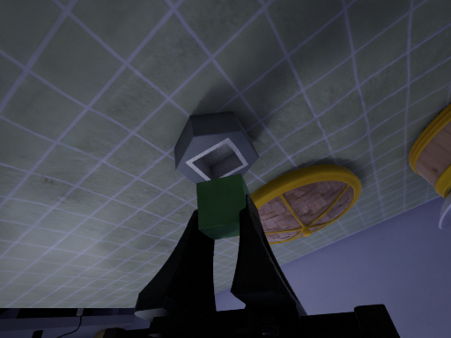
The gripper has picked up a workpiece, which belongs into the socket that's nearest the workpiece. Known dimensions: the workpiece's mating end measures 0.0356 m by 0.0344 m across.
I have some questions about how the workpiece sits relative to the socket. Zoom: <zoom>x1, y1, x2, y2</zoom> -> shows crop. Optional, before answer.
<zoom>150, 60, 330, 240</zoom>
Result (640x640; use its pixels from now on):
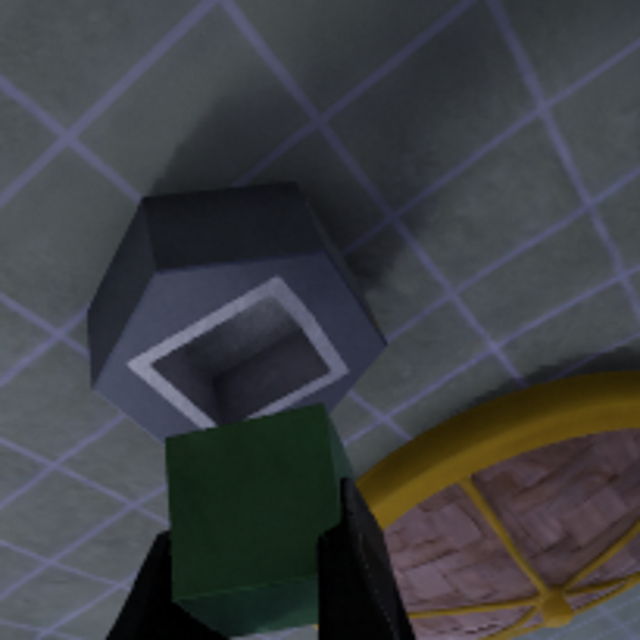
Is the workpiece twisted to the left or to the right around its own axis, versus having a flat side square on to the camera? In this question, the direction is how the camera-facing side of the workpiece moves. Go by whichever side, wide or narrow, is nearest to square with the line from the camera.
Left
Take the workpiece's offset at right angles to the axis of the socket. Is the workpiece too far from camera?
No
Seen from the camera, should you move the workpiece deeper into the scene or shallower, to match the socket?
Deeper
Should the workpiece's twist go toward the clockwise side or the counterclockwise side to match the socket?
counterclockwise
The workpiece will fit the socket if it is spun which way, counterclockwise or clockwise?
counterclockwise
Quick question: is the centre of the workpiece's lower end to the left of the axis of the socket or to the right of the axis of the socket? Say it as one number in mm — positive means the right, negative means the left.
-0.8
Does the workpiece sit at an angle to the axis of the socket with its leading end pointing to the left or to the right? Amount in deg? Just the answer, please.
9 degrees right
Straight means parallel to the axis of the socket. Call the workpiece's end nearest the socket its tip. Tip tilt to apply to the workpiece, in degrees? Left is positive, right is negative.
+9°
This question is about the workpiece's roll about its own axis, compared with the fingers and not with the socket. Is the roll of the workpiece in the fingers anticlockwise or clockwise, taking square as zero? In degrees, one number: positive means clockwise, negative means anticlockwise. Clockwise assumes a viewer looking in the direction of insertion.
9
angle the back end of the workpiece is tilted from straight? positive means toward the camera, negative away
-9°
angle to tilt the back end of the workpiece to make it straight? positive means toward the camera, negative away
+9°
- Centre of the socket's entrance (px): (245, 367)
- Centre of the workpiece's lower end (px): (265, 452)
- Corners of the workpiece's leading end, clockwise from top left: (163, 436), (324, 399), (354, 467), (217, 495)
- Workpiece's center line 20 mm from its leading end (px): (273, 536)
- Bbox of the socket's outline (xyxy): [148, 291, 334, 431]
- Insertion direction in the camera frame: [-0.22, -0.71, 0.67]
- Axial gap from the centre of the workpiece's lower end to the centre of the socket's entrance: 35.8 mm
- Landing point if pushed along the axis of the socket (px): (235, 345)
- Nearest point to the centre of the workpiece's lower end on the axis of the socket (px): (274, 473)
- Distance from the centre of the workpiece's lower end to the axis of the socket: 8.9 mm
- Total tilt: 13 degrees
